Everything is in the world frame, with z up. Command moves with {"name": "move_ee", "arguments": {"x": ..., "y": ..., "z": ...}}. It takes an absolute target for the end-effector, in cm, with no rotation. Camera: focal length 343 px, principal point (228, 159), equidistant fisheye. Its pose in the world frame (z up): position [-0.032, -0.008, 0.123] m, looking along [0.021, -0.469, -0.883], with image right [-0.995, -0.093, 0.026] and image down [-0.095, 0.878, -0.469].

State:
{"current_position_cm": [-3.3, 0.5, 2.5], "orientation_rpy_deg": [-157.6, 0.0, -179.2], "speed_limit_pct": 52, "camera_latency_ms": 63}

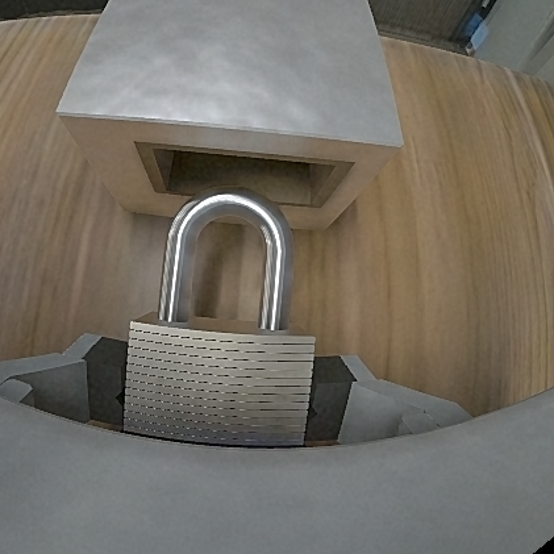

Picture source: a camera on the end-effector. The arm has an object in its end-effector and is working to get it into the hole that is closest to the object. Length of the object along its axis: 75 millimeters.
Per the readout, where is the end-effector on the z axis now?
2.5 cm
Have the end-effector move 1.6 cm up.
{"name": "move_ee", "arguments": {"x": -3.3, "y": 0.5, "z": 4.1}}
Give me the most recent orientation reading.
[-157.6, 0.0, -179.2]
